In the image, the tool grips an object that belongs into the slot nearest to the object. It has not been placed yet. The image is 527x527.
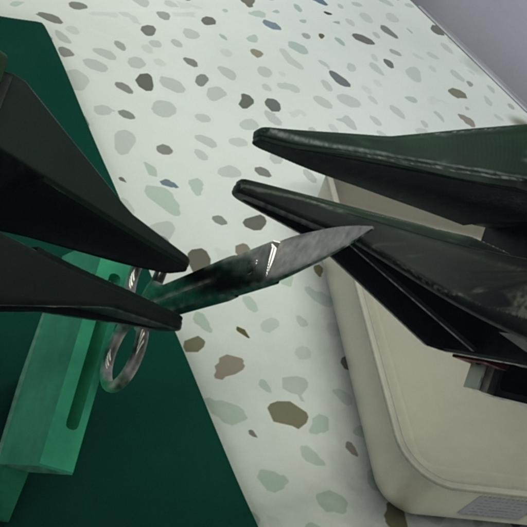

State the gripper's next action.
Shift the object 8 mm down in the image and 9 mm towards the camera. Then slide it straight in.
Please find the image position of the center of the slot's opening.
[94, 349]
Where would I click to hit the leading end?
[118, 318]
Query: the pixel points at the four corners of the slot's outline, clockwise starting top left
[110, 271], [121, 276], [77, 431], [64, 427]
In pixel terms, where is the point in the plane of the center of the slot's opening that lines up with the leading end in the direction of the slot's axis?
[112, 319]
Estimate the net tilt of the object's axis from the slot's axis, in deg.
3
